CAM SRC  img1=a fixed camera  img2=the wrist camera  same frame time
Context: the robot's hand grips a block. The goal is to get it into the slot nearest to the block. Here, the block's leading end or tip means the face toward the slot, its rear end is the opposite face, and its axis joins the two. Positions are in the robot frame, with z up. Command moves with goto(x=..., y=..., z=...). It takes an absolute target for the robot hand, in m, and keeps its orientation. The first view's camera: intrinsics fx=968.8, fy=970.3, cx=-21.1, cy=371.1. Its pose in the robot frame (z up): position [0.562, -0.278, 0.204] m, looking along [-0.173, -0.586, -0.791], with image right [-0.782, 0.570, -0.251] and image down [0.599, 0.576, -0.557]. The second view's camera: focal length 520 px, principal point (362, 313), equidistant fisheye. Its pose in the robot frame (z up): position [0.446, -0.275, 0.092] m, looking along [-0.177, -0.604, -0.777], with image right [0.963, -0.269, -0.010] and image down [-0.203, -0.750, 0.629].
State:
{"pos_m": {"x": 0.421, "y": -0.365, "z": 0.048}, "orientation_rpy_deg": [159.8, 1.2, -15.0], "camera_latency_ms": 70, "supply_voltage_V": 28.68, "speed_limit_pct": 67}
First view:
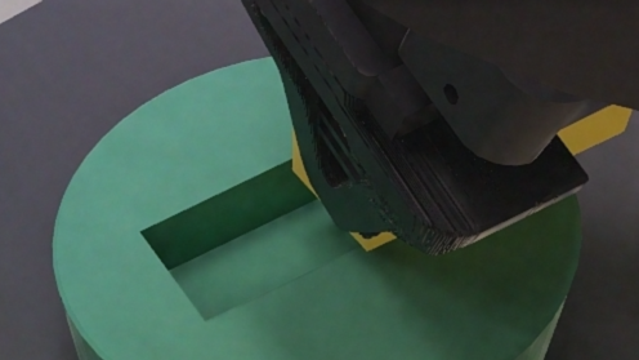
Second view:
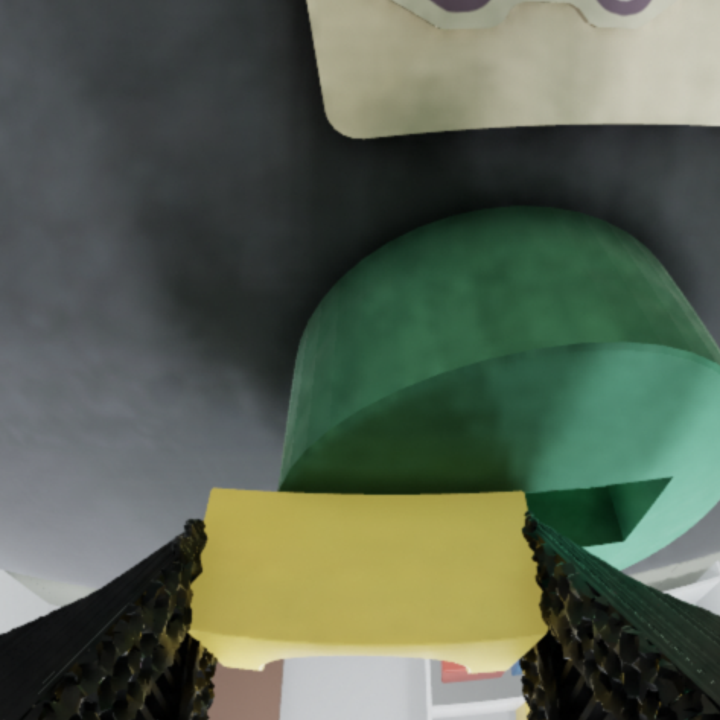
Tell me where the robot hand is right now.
{"x": 0.421, "y": -0.365, "z": 0.048}

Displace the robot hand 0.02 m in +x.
goto(x=0.441, y=-0.365, z=0.048)
